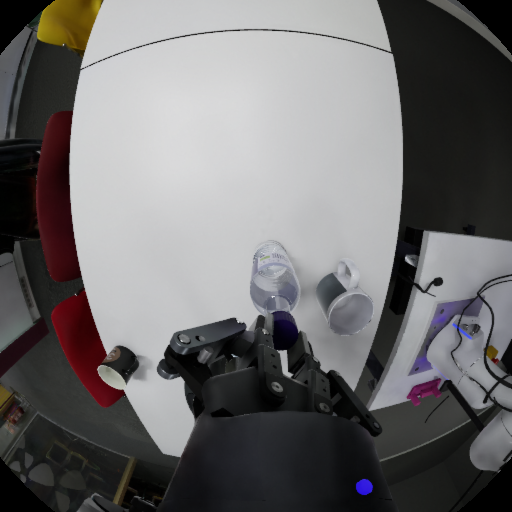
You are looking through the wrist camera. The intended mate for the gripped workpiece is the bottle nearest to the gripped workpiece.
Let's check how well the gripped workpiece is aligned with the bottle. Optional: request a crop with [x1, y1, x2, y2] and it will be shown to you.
[210, 270, 310, 370]
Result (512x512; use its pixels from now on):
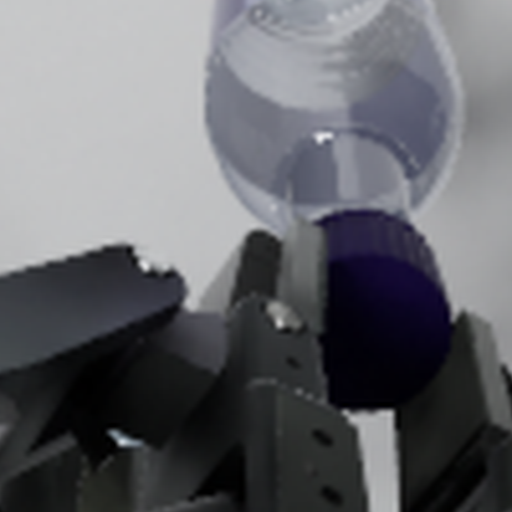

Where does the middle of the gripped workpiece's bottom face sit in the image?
(357, 282)

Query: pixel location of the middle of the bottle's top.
(346, 192)

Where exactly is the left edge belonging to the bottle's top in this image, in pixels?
(272, 203)

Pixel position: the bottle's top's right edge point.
(420, 181)

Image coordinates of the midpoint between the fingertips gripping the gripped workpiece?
(358, 317)

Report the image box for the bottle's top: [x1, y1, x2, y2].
[271, 126, 419, 254]

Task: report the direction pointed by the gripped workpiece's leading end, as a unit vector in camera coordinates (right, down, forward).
[0.05, -0.07, 1.00]

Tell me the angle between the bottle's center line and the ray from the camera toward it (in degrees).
30°

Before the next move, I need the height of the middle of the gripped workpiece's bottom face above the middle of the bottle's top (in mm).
34 mm

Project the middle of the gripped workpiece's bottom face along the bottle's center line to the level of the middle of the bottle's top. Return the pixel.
(344, 191)

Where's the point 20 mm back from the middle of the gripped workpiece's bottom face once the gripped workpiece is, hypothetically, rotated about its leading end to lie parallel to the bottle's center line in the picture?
(366, 348)

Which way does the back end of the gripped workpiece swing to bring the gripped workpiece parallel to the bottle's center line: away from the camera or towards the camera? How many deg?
Away, 13°

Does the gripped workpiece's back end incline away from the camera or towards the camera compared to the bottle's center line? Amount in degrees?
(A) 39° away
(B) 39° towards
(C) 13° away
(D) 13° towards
D
